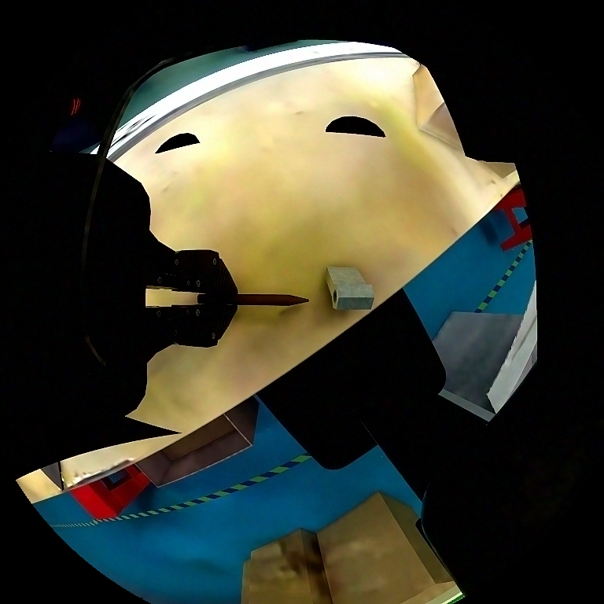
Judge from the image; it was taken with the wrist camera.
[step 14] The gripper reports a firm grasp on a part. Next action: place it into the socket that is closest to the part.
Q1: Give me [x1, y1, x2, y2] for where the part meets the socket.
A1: [260, 250, 360, 350]
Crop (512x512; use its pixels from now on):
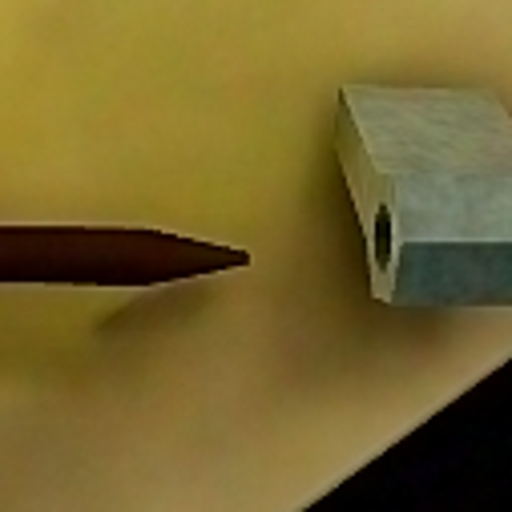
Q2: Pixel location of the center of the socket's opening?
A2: (382, 237)
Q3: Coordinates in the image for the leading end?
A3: (248, 258)
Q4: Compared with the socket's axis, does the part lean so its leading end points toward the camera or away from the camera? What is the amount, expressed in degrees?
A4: toward, 9.8°
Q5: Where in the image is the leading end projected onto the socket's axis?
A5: (247, 237)
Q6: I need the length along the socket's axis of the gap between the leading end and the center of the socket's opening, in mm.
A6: 23.2 mm
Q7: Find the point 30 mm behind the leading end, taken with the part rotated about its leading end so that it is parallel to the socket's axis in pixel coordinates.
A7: (67, 258)
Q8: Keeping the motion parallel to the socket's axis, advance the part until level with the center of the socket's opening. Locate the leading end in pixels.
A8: (384, 258)
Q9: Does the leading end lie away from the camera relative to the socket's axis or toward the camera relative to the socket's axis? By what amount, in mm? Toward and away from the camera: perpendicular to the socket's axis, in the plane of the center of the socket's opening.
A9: Unclear from this view: probably between 12.0 mm toward and 0.0 mm. A closer look or another angle would help.
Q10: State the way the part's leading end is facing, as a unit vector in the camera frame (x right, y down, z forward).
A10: [1.00, 0.02, -0.06]
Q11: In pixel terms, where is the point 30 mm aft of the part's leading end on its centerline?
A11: (70, 255)
